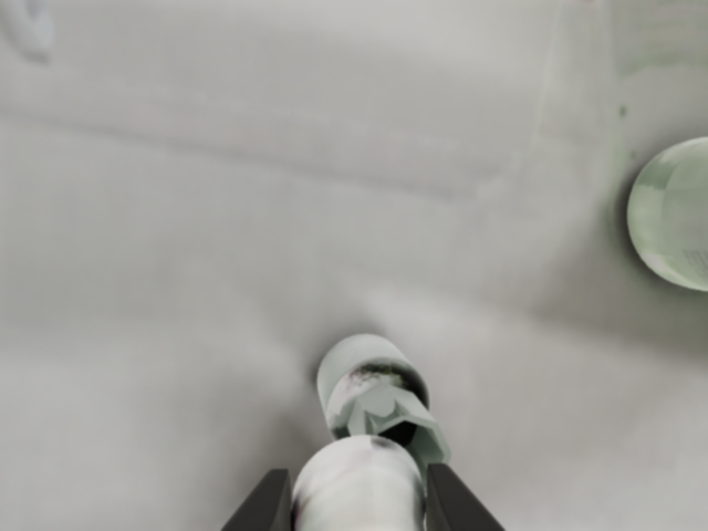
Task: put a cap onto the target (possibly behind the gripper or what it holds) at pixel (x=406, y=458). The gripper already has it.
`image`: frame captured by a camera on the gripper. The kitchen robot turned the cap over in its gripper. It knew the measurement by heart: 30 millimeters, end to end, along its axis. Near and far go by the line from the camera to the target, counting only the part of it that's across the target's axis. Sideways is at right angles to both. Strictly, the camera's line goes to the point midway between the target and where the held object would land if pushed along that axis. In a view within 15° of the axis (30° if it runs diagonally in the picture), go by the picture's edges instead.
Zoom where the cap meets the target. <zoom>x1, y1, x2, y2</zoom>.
<zoom>190, 211, 510, 531</zoom>
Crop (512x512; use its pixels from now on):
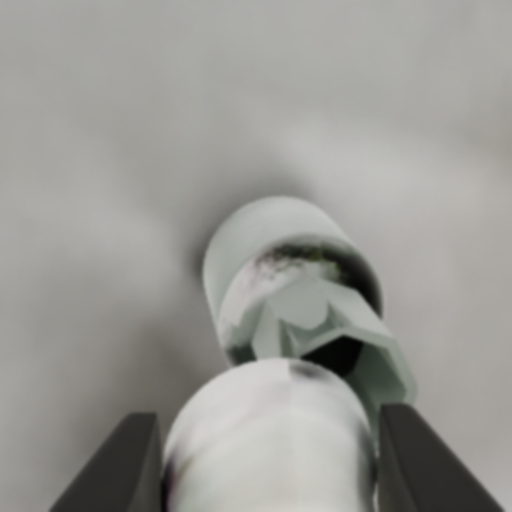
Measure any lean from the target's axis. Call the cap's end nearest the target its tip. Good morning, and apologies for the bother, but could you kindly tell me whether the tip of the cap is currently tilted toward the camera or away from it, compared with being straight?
Toward
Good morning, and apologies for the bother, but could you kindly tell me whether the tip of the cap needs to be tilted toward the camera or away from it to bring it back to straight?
Away
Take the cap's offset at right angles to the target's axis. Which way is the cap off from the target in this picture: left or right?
left
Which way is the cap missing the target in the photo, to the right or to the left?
It's missing it to the left.
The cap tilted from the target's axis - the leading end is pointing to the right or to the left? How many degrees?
7° right
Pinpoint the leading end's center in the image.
(266, 450)
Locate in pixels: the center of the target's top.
(345, 395)
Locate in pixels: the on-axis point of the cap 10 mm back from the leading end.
(269, 499)
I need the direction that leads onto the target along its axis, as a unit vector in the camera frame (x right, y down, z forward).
[-0.11, -0.07, 0.99]
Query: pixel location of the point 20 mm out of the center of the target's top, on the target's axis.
(382, 462)
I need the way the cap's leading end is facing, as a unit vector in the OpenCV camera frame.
[-0.02, -0.16, 0.99]
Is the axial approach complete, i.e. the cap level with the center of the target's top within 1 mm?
No
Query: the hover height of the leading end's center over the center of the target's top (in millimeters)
14.1
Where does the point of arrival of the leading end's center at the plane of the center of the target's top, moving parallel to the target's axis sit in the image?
(252, 403)
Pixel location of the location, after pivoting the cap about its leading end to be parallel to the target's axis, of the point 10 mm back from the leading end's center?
(279, 490)
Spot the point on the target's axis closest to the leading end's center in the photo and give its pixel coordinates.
(370, 440)
